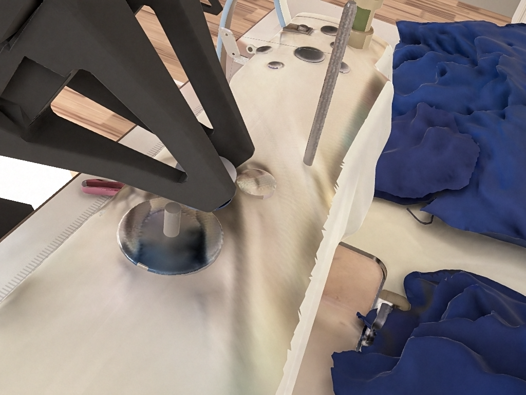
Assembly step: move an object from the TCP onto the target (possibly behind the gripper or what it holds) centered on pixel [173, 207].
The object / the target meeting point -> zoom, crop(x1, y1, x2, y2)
crop(140, 120, 250, 230)
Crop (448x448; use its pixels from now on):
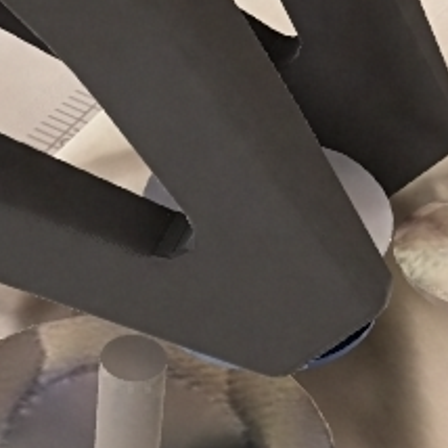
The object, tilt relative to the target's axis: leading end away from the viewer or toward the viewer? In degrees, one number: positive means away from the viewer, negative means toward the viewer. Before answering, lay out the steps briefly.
If it were straight, the object would be seen about 47° from end-on
It's seen about 47° from end-on
Its rear end leans 47 - 47 = 0°
Final answer: 0
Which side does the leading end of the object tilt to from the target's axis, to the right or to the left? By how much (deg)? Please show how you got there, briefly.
Leading end at x=259, y=286
10 mm back along its center line: x=269, y=198
If it were straight, that would be at x=270, y=198
The difference has a component of 0.4 px to the left
At about 12.09 px/mm, that's 0.4 / 12.09 = 0.0 mm
Its rear end leans asin(0.0 / 10) = 0° that way
Final answer: 0 degrees
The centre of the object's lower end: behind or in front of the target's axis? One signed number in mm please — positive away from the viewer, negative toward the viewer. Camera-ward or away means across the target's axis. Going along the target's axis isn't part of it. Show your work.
Leading end at x=259, y=286, target at x=133, y=357
Gap along the axis ≈ 3.4 mm
Pushed straight on, it lands at x=256, y=314
Its miss has a component of 54.5 px away from the viewer
Scale that way ≈ 8.11 px/mm
Offset = 54.5 / 8.11 = 6.7 mm
Final answer: 6.7
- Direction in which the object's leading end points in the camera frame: [-0.16, 0.72, 0.67]
